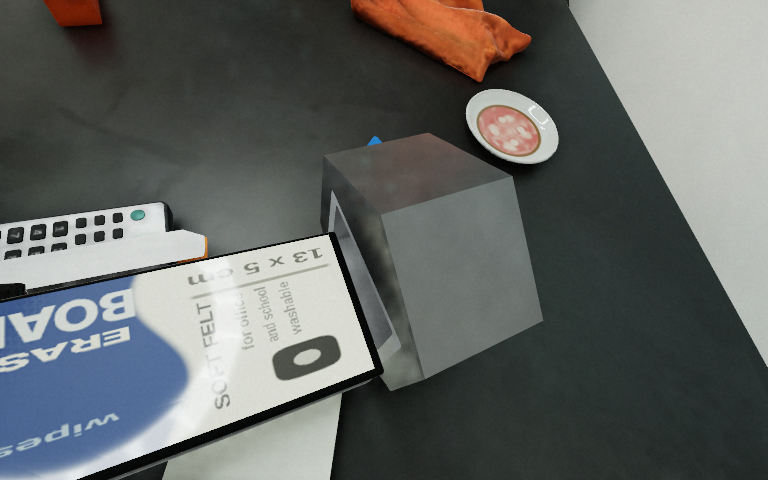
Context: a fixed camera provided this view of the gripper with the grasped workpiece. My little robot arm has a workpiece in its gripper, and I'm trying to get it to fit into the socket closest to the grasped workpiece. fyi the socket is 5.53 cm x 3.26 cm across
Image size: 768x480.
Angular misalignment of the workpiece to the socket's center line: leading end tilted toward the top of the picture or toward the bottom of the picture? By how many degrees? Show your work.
Leading end at (352, 308)
50 mm back along its center line: (203, 352)
If it were straight, that would be at (207, 363)
The difference has a component of 11.7 px toward the top of the picture
At about 3.18 px/mm, that's 11.7 / 3.18 = 3.7 mm
Its rear end leans asin(3.7 / 50) = 4° that way, so its leading end points toward the bottom of the picture
Final answer: Down, 4°

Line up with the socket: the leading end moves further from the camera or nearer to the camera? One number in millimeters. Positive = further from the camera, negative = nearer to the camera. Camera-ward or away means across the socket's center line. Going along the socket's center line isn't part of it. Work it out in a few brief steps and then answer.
Leading end at (352, 308), socket at (357, 279)
Gap along the axis ≈ 8.6 mm
Pushed straight in, it lands at (373, 299)
Its miss has a component of 7.7 px nearer to the camera
Scale that way ≈ 0.62 px/mm
Offset = 7.7 / 0.62 = 12.4 mm
Final answer: 12.4

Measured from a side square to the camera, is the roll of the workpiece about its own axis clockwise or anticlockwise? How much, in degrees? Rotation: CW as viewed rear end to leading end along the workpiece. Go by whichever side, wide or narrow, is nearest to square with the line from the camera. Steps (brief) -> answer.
Across its leading end, its midline runs from (331, 246) to (375, 378)
Square to the camera, that would run from (333, 241) to (371, 378)
So it's rolled about 13° anticlockwise
Final answer: Anticlockwise, 13°

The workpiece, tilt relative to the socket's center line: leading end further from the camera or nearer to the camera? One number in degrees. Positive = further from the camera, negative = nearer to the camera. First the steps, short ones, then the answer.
If it were straight, the workpiece would be seen about 79° from end-on
It's seen about 76° from end-on
Its rear end leans 79 - 76 = 3° nearer to the camera, so its leading end points further from the camera
Final answer: 3
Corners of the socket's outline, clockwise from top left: (336, 204), (393, 333), (377, 350), (332, 240)
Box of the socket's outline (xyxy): [332, 204, 393, 350]
